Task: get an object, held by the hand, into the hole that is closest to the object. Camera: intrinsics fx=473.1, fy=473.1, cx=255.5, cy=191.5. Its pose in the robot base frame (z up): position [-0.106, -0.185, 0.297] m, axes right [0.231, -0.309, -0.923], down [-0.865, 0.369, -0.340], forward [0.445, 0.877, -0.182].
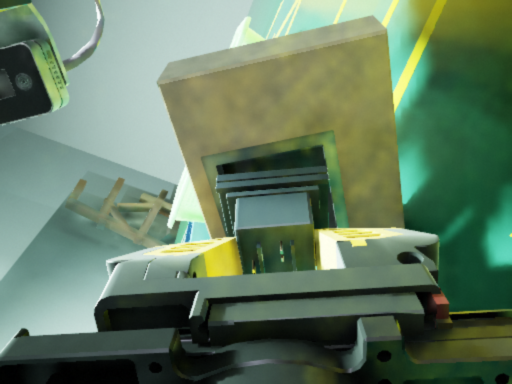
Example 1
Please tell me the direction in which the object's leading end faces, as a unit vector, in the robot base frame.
[0.90, 0.44, 0.07]

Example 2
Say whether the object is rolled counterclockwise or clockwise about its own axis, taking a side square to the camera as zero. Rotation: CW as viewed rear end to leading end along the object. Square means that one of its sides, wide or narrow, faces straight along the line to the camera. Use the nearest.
counterclockwise

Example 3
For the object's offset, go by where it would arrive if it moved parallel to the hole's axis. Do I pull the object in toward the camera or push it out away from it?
Push it out away from the camera, 1.0 mm.

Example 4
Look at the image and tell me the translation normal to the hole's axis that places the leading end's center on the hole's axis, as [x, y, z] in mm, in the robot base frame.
[0.0, 0.0, -2.1]

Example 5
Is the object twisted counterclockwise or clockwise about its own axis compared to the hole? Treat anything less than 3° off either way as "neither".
clockwise

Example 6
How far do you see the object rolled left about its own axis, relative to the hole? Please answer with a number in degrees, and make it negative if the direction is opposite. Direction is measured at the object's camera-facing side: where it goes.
-7

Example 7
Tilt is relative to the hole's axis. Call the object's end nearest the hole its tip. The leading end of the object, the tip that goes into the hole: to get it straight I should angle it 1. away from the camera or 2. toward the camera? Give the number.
1

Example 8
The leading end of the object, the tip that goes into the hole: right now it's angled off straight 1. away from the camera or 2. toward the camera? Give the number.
2
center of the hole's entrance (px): (280, 202)
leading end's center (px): (276, 212)
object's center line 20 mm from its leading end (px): (277, 247)
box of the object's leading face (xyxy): [216, 165, 328, 252]
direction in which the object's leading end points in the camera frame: [0.01, -0.64, 0.77]
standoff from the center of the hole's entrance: 9.3 mm
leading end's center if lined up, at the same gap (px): (280, 214)
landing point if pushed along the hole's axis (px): (275, 200)
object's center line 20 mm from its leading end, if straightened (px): (277, 241)
